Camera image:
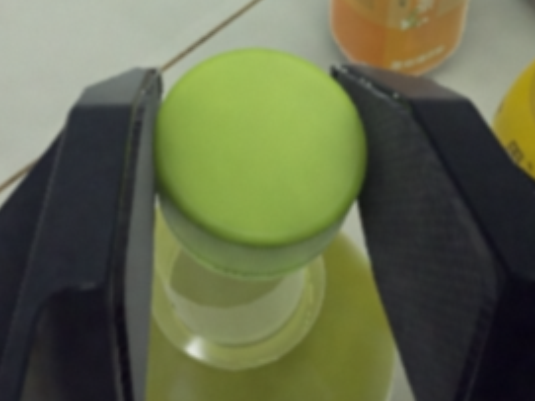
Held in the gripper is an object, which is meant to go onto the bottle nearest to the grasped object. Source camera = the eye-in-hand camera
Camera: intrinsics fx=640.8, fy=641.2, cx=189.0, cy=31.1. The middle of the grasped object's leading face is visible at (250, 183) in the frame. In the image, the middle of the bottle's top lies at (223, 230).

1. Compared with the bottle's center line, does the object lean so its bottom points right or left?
left
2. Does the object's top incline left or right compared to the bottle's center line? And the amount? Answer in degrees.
right, 6.6°
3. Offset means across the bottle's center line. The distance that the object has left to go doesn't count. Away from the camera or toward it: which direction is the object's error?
Away from the camera.
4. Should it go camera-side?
Yes.
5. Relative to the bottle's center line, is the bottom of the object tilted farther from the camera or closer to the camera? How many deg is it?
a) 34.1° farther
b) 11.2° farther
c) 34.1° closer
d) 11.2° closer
b
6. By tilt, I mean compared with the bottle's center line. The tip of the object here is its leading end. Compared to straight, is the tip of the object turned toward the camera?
No
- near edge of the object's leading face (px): (271, 280)
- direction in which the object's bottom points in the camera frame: [0.02, 0.55, 0.84]
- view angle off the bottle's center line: 26.5°
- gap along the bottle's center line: 0.56 cm
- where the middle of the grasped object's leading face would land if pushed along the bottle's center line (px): (253, 200)
